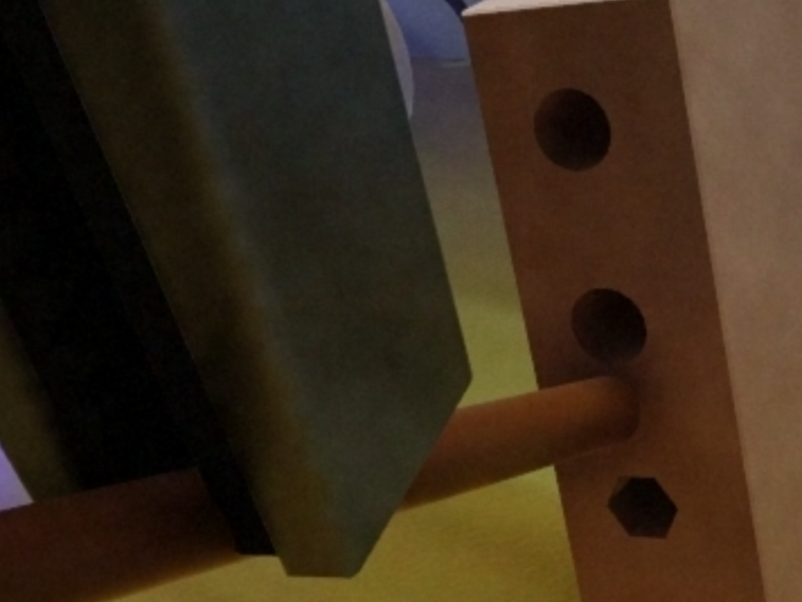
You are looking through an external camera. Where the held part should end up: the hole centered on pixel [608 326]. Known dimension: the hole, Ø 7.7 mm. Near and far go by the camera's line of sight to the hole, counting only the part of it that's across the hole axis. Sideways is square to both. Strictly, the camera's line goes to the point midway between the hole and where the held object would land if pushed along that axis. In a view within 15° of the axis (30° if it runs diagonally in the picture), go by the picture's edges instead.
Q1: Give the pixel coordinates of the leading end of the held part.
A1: x=611, y=410
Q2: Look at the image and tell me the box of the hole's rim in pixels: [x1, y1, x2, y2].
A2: [571, 288, 646, 364]
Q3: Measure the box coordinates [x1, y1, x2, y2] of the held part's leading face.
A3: [579, 375, 644, 444]
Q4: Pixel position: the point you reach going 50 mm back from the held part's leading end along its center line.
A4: x=346, y=480
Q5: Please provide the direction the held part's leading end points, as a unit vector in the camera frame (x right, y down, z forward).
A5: [0.42, -0.09, 0.90]
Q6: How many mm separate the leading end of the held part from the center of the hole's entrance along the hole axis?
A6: 1.5 mm
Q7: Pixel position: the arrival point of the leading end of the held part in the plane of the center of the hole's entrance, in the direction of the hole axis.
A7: x=617, y=403
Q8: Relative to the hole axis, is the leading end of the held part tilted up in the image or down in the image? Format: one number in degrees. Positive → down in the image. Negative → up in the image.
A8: +12
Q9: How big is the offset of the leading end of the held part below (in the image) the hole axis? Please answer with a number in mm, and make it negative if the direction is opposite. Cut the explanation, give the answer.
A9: +5.8
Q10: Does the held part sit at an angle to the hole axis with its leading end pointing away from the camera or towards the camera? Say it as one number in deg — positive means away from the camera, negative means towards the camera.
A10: +16
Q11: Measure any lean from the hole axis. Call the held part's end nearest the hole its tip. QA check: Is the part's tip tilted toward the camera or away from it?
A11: The tip is tilted 16° away from the camera.
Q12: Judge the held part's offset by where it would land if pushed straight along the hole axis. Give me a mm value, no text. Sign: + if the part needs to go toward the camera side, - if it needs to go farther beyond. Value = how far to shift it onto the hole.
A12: 5.4
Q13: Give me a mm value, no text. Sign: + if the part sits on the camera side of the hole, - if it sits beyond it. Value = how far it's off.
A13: -5.4
